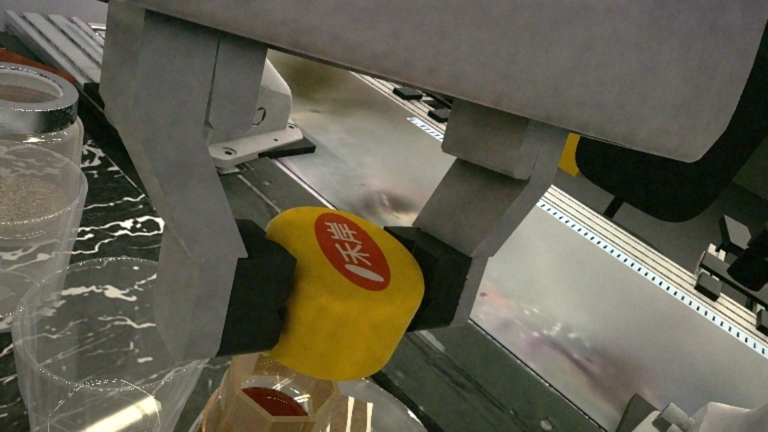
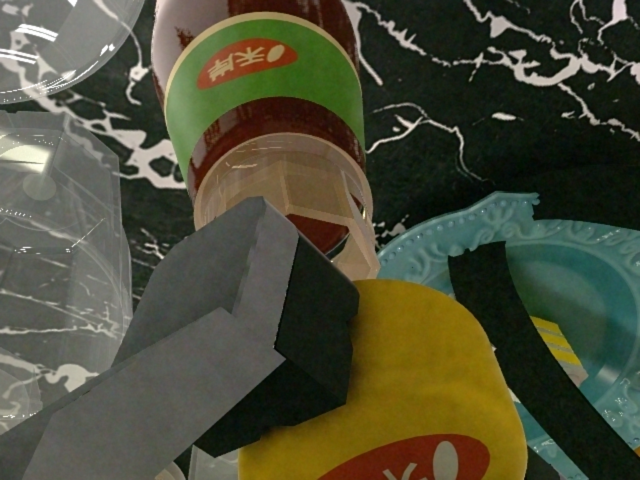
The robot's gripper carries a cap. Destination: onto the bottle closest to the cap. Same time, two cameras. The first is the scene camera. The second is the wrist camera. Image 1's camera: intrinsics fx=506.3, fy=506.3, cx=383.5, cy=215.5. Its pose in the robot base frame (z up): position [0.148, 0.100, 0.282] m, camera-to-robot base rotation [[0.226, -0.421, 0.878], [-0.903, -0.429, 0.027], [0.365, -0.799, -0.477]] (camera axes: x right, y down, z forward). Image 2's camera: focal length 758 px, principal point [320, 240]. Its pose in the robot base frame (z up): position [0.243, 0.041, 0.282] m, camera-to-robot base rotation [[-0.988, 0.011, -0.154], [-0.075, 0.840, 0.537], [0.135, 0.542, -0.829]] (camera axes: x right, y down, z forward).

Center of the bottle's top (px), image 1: [287, 374]
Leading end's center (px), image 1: [319, 318]
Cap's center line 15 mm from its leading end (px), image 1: [347, 257]
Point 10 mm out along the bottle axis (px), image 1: [299, 344]
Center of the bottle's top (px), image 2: [296, 277]
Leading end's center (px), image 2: [367, 380]
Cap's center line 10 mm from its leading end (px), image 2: [378, 441]
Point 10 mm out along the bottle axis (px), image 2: [304, 319]
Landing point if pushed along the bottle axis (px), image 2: [336, 266]
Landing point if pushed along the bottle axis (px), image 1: [284, 398]
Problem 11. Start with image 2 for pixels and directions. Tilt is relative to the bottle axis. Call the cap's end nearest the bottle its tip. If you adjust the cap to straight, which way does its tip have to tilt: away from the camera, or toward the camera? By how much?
Toward the camera, 2 degrees
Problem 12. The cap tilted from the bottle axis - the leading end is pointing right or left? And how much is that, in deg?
Right, 4°
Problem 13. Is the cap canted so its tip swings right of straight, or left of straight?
Right
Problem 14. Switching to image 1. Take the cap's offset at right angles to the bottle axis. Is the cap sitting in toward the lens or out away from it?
in
